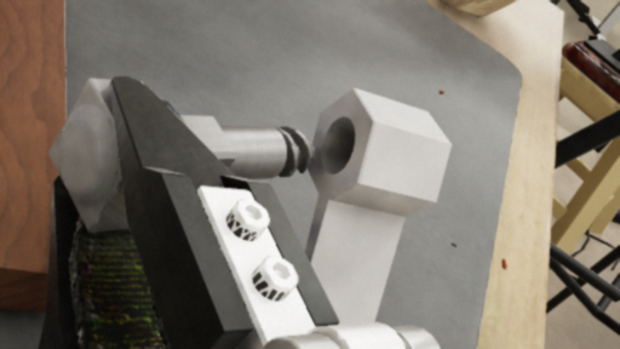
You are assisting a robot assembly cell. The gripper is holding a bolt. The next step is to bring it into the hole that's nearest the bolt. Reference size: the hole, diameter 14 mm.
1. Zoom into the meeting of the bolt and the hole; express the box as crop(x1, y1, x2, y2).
crop(190, 20, 420, 250)
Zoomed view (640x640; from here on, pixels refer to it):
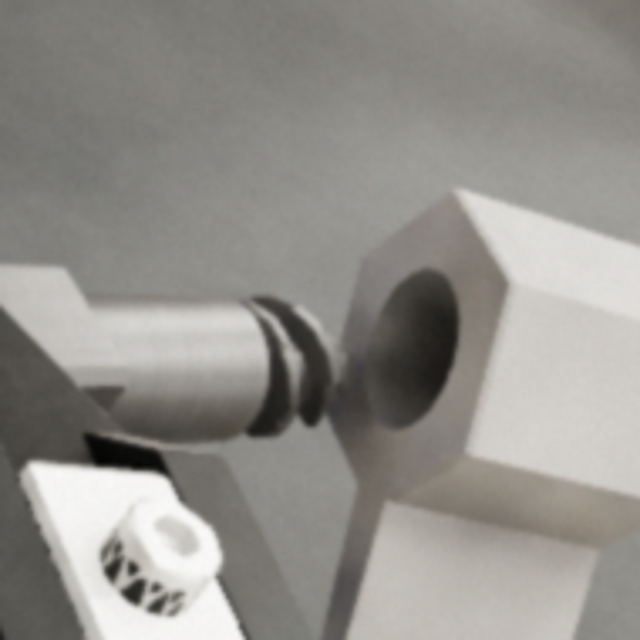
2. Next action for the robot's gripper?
Swing the bolt's back end 10° toward the top of the picture and 21° away from the viewer, pivoting on its leading end. Shift the bolt 3 mm toward the top of the picture and 7 mm toward the viewer. Then push it straight in.
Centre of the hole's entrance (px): [410, 349]
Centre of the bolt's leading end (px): [338, 365]
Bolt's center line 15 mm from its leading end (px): [219, 368]
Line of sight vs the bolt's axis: 41°
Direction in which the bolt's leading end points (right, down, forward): [0.65, -0.04, 0.76]
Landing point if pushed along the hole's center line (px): [359, 371]
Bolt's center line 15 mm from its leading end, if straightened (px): [187, 326]
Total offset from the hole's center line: 8 mm
